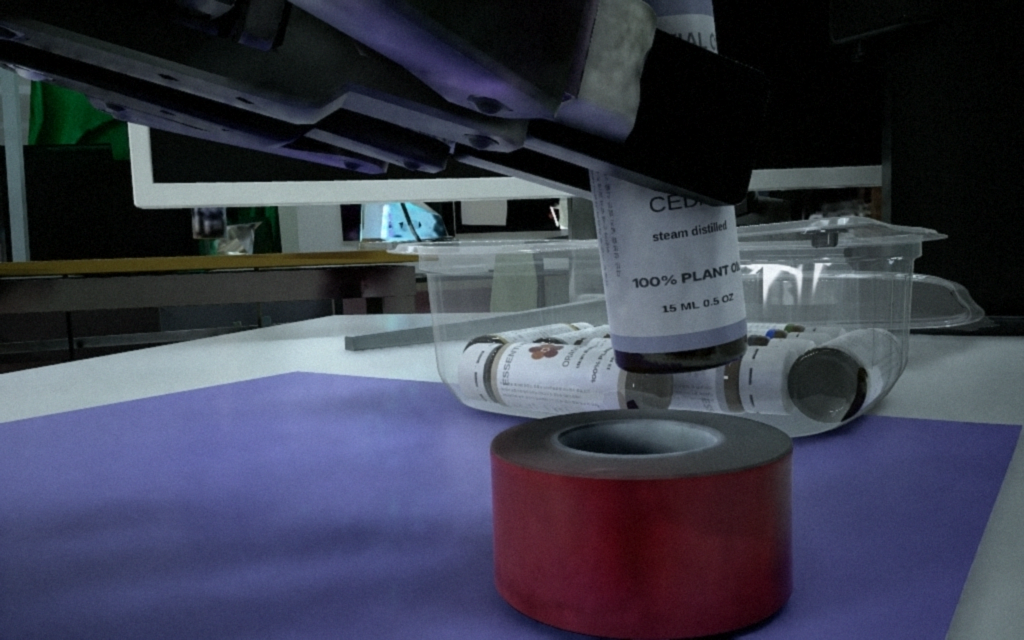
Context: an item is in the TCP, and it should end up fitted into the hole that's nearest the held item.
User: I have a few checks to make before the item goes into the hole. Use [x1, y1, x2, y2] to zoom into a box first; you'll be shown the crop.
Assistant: [530, 110, 970, 550]
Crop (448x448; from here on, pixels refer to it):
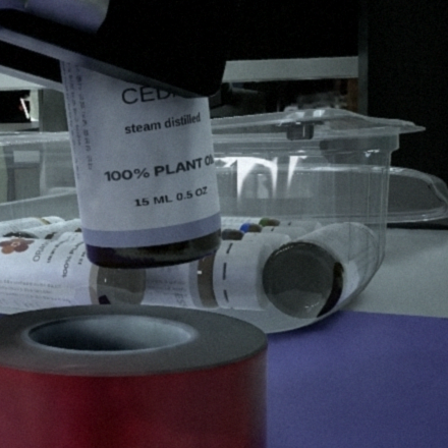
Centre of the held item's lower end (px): (153, 254)
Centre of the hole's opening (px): (108, 333)
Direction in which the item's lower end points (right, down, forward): [0.15, 0.98, 0.14]
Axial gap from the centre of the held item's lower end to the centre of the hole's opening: 12.6 mm
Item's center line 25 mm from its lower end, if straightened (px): (150, 109)
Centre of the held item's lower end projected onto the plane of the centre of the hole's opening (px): (155, 326)

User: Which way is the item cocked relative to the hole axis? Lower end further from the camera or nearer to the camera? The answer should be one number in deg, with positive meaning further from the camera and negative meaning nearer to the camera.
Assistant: 5

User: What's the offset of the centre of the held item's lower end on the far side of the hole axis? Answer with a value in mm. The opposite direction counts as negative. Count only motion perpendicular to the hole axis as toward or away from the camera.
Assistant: 5.1

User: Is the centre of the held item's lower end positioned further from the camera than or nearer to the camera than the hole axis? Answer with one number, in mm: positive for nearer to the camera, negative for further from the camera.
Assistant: -5.1

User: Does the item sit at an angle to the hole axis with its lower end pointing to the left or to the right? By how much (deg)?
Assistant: Right, 6 degrees

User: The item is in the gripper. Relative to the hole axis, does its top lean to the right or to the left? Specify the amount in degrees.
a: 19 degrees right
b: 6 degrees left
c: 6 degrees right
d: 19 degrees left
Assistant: b
